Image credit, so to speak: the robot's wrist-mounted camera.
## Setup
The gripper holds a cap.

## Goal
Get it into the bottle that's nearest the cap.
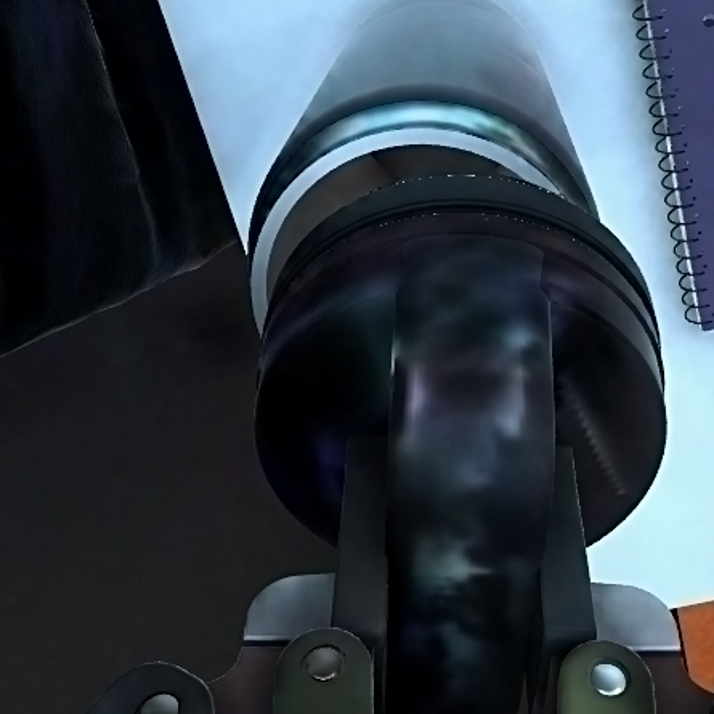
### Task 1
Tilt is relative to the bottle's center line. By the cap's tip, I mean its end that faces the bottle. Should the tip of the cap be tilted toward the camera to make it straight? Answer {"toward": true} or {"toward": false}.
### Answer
{"toward": false}
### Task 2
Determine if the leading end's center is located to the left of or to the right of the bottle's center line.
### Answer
Right
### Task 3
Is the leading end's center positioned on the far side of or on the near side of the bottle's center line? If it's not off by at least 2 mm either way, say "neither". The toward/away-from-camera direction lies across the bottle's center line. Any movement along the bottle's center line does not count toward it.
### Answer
Near side
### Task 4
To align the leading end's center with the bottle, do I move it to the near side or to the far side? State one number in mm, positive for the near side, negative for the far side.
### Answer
-3.3
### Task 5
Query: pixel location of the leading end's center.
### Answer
x=461, y=317
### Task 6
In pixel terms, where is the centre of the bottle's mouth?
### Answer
x=423, y=296
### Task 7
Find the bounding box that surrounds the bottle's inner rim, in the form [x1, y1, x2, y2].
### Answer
[266, 144, 579, 431]
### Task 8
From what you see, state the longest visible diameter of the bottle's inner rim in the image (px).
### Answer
315
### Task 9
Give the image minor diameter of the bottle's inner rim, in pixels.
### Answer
287
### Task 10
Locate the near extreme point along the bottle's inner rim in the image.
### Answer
x=428, y=142
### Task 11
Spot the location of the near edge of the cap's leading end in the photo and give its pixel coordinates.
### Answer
x=470, y=170
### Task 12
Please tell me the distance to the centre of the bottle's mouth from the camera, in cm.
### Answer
22.9 cm
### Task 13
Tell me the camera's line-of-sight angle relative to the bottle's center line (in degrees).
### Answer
24
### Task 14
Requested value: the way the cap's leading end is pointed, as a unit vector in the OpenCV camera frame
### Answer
[-0.01, -0.59, 0.81]
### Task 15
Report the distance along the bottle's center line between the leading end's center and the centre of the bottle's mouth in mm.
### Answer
17.7 mm
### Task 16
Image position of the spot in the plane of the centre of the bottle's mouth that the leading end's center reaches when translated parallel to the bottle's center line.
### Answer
x=461, y=284
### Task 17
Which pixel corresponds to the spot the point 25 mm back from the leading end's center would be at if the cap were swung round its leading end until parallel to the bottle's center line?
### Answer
x=462, y=374
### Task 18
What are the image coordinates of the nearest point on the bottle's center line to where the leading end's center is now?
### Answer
x=420, y=330
